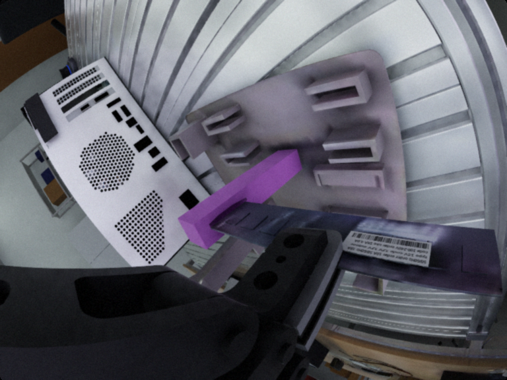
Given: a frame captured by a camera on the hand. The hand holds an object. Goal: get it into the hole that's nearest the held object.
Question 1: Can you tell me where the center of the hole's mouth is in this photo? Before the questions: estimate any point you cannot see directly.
[229, 211]
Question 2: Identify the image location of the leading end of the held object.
[228, 214]
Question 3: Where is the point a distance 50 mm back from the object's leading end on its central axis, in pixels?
[298, 229]
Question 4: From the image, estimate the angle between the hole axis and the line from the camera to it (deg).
38 degrees
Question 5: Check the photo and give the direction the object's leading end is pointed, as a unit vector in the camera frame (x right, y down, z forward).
[-0.69, -0.06, 0.72]
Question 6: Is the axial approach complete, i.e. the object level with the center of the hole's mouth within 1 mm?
Yes
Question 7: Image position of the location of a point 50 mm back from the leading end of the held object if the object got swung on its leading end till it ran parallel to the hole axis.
[298, 229]
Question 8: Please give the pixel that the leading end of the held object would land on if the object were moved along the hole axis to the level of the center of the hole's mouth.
[228, 214]
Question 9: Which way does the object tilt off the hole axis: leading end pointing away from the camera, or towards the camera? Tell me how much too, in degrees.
0 degrees
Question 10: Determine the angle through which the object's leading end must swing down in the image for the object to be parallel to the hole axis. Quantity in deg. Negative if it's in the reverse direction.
0
